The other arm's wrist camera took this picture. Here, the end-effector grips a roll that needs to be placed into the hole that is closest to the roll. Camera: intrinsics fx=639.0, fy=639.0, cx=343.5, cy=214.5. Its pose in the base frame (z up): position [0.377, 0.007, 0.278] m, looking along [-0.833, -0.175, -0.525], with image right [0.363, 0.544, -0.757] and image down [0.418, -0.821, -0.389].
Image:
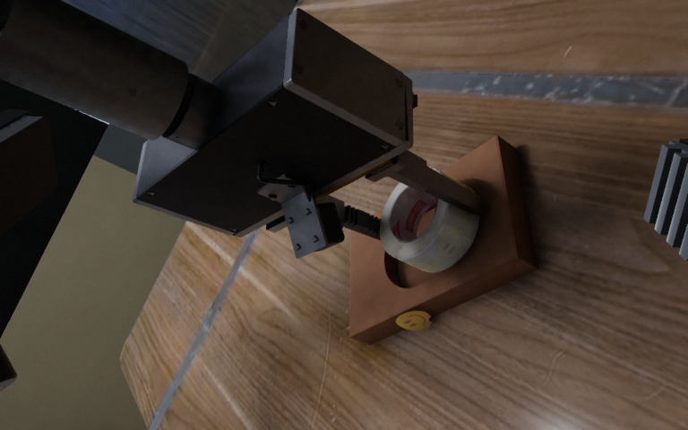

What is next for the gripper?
Move the roll 18 mm toward the bottom of the picture and 20 mm away from the viewer. Then slide it straight in.
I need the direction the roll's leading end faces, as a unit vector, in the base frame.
[-0.02, 0.00, -1.00]
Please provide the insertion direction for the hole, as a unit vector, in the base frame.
[0.00, 0.00, -1.00]
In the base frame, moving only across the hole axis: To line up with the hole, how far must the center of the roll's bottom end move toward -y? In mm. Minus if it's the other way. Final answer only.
21
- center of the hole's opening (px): (417, 241)
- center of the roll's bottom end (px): (443, 227)
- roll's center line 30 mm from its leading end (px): (413, 211)
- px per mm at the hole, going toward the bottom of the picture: 1.4
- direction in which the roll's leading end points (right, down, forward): [0.75, 0.38, 0.54]
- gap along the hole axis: 2 mm
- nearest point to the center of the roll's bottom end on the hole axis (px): (415, 240)
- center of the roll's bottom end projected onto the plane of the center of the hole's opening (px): (445, 228)
